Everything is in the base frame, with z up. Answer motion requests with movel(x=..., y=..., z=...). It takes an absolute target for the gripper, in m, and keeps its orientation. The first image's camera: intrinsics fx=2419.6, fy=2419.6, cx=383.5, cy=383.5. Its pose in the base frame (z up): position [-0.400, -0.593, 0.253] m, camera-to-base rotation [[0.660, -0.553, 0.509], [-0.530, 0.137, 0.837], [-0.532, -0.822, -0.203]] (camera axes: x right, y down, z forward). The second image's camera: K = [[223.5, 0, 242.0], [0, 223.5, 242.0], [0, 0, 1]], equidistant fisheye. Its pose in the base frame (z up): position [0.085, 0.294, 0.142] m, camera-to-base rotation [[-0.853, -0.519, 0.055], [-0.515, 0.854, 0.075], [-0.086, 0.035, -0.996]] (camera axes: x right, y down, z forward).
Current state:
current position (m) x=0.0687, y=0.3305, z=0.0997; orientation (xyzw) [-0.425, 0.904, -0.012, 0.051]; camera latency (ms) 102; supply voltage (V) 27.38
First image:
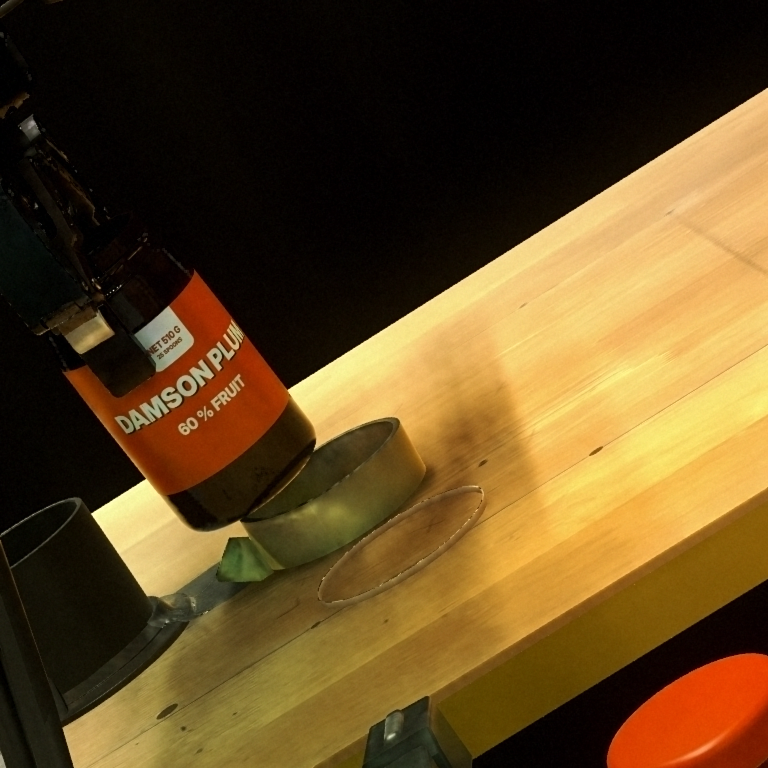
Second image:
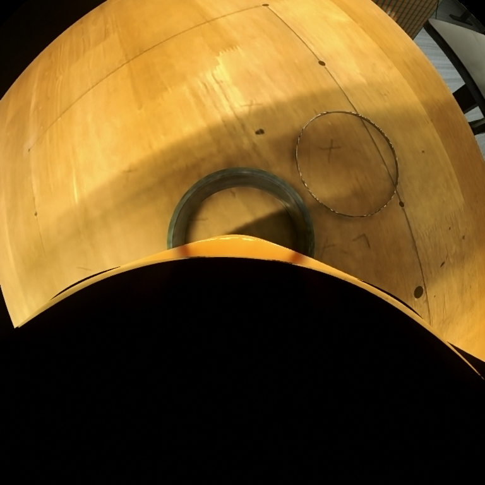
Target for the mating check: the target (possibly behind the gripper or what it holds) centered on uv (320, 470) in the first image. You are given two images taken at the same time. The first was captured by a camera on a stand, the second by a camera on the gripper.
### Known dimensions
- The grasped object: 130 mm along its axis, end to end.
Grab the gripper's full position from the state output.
x=0.0687, y=0.3305, z=0.0997
